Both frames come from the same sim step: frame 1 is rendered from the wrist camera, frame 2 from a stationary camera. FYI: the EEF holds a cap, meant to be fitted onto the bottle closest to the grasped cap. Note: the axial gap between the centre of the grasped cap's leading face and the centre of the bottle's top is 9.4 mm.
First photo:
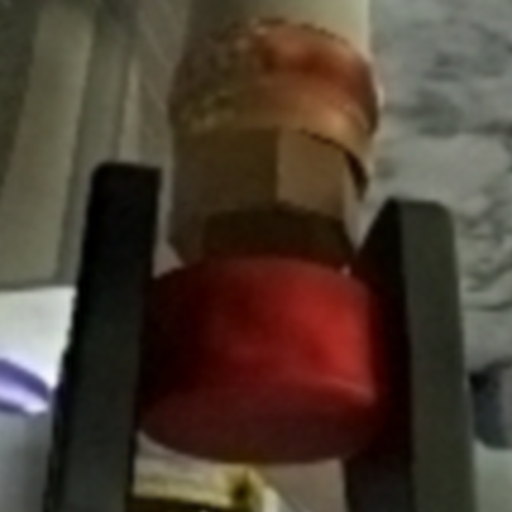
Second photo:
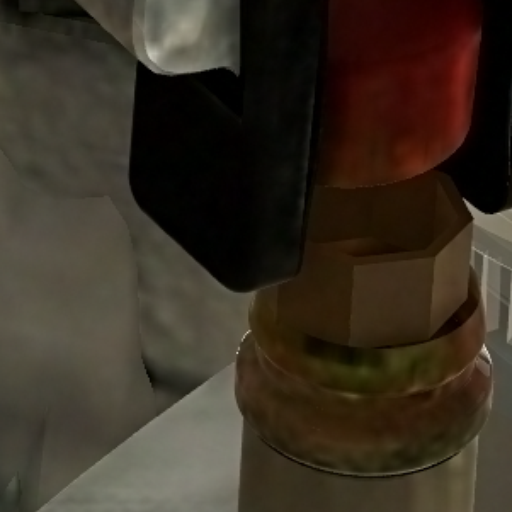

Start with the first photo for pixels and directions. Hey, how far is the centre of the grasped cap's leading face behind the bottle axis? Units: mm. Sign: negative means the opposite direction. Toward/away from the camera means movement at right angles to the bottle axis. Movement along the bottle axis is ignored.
-3
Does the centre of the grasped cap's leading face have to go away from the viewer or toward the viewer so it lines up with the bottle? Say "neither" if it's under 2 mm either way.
away
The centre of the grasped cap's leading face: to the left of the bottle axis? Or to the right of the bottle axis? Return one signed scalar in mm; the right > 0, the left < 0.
0
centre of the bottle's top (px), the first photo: (262, 250)
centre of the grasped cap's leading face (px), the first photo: (256, 313)
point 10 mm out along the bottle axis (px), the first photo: (260, 330)
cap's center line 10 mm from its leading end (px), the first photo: (252, 401)
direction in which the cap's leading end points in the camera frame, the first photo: [0.03, -0.70, 0.71]
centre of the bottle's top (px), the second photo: (365, 207)
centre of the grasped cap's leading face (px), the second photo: (348, 117)
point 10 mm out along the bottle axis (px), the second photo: (371, 121)
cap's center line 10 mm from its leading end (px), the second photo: (353, 30)
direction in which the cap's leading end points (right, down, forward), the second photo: [-0.01, 0.85, 0.53]
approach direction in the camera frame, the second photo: [-0.02, 0.85, 0.53]
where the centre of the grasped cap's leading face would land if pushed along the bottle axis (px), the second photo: (343, 197)
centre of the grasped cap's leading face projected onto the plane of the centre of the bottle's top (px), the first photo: (259, 237)
